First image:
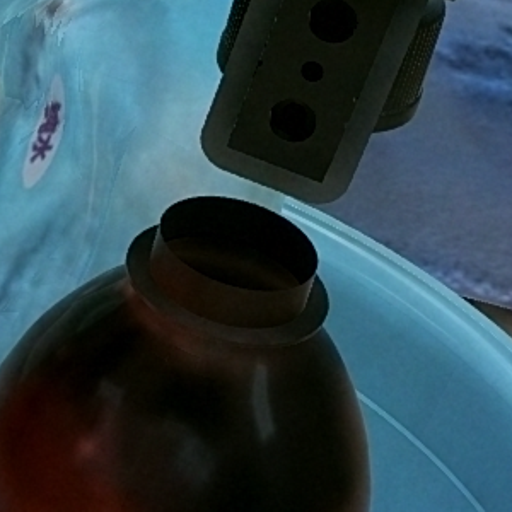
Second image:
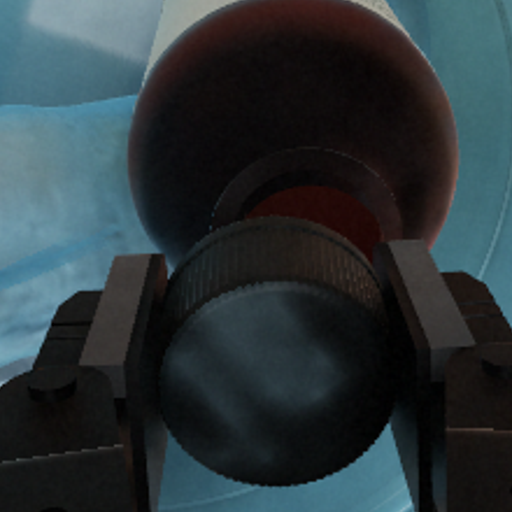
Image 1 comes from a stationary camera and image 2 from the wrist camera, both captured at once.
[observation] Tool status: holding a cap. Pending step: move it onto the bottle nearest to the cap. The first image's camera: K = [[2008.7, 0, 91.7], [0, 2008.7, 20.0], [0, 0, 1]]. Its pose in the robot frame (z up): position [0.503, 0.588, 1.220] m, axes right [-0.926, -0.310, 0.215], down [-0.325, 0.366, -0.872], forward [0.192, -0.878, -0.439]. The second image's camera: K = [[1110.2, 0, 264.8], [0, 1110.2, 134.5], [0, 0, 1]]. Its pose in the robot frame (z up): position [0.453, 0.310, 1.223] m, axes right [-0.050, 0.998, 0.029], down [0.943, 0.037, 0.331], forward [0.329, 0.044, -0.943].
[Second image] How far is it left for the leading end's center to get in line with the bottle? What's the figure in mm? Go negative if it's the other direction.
-6.2

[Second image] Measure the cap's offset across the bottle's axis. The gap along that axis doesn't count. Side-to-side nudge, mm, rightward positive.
6.2 mm

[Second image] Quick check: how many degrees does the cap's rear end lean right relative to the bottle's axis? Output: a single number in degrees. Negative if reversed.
0

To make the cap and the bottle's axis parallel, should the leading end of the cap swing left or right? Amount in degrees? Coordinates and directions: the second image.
0°

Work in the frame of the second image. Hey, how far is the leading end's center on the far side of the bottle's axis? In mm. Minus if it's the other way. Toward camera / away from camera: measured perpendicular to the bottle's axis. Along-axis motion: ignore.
-4.5

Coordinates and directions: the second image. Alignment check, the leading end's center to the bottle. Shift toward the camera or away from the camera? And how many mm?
4.5 mm away
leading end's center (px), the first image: (316,79)
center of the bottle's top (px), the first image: (228,278)
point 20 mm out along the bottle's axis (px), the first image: (260,168)
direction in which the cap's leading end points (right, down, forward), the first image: [-0.21, 0.88, 0.43]
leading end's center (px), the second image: (273,318)
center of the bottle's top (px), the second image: (306,239)
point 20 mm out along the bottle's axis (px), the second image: (314,296)
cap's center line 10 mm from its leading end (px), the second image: (275,357)
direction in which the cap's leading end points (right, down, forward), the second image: [-0.02, -0.34, 0.94]
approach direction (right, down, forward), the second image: [-0.03, -0.33, 0.94]
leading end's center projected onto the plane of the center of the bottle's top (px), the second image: (266,219)
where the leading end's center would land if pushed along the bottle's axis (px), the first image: (259,265)
